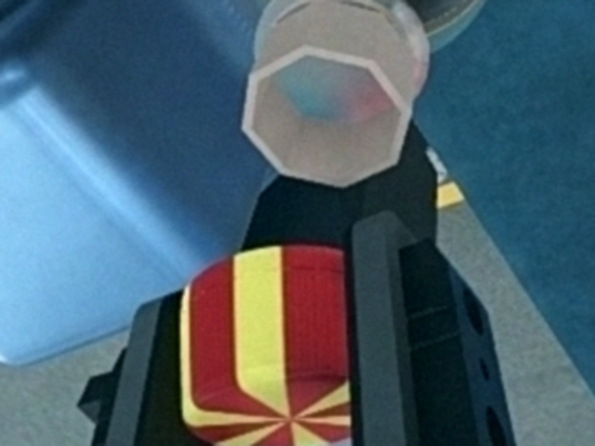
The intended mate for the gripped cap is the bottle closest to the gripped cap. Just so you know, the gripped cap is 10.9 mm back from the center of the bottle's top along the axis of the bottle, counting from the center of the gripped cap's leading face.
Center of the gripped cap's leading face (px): x=286, y=297
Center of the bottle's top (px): x=324, y=120
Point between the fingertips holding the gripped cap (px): x=290, y=321
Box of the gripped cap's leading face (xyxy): [183, 244, 387, 342]
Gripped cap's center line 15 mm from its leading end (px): x=289, y=397
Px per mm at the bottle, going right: 6.7
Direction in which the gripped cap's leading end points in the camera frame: [-0.10, -0.70, 0.71]
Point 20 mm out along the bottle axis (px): x=301, y=213
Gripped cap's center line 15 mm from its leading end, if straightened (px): x=266, y=383
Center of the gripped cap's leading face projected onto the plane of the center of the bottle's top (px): x=299, y=246

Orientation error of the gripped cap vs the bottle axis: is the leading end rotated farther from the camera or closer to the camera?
Closer

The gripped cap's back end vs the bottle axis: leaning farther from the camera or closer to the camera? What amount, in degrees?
Farther, 11.6°

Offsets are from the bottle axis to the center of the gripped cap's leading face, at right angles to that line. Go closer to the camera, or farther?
Closer.

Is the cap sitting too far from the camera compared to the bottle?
Yes

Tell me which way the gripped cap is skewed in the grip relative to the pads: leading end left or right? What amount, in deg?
Left, 0.3°

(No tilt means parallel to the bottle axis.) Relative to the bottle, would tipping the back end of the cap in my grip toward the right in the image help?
No
